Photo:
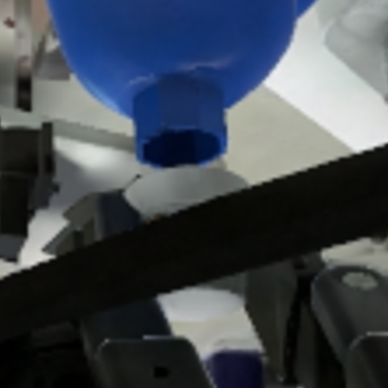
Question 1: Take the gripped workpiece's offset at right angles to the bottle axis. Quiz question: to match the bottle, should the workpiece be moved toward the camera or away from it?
Away from it
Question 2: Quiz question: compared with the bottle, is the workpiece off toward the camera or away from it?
Toward it
